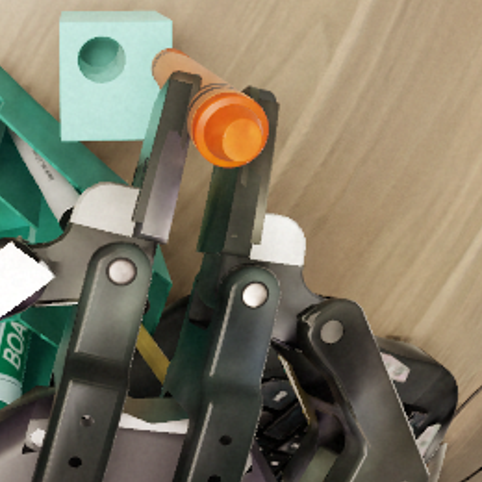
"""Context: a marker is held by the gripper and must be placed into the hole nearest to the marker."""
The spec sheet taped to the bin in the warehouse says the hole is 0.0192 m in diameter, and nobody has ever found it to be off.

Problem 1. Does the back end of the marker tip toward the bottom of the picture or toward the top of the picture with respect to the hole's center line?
up
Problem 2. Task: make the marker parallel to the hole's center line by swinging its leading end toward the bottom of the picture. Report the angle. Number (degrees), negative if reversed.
-3.6
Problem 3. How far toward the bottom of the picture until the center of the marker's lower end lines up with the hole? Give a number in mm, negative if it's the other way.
-0.7
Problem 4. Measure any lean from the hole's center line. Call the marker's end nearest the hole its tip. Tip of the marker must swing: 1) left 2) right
1
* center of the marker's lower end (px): [170, 66]
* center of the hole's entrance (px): [101, 59]
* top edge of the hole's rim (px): [101, 36]
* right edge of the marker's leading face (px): [189, 66]
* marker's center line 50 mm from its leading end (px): [188, 86]
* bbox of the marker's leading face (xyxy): [151, 47, 189, 85]
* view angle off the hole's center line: 10.0°
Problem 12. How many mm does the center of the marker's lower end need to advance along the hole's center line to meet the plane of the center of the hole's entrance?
Can't tell exactly from nearly end-on: roughly 0 to 18 mm. A side view would settle it.
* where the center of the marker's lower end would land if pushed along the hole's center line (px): [164, 60]
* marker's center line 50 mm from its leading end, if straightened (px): [199, 96]
